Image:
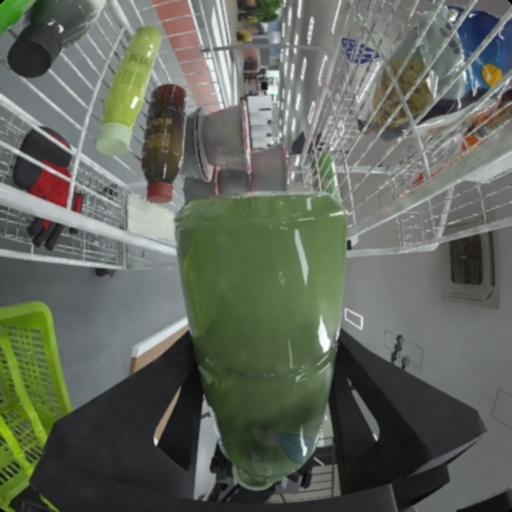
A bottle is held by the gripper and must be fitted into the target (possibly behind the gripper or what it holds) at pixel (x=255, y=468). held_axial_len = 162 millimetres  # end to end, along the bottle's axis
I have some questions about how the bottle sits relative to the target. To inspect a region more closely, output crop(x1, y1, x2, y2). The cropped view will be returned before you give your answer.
crop(200, 382, 330, 512)
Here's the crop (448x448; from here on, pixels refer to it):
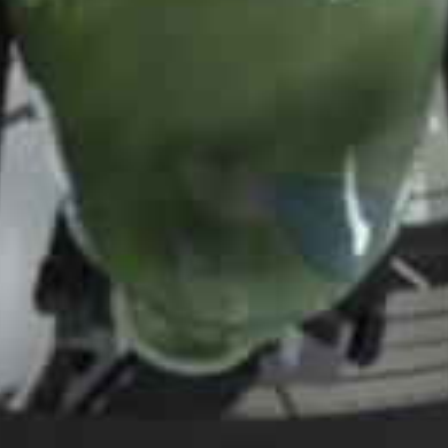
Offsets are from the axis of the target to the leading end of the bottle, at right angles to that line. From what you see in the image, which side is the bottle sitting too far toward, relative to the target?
The right
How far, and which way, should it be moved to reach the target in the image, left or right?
9 mm left
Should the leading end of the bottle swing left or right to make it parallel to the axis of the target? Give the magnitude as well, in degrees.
0°
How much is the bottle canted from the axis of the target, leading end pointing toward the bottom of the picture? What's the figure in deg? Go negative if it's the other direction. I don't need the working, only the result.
14
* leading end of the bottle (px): x=239, y=292
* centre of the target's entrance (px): x=192, y=297
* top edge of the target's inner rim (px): x=192, y=234
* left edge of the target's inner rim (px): x=119, y=297
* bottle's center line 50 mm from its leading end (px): x=235, y=161
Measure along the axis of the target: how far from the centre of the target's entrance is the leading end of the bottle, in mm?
Hard to tell when looking along the axis: roughly 0 to 12 mm. A side view would help.
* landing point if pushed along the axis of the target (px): x=240, y=297
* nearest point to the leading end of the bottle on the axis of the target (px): x=191, y=292
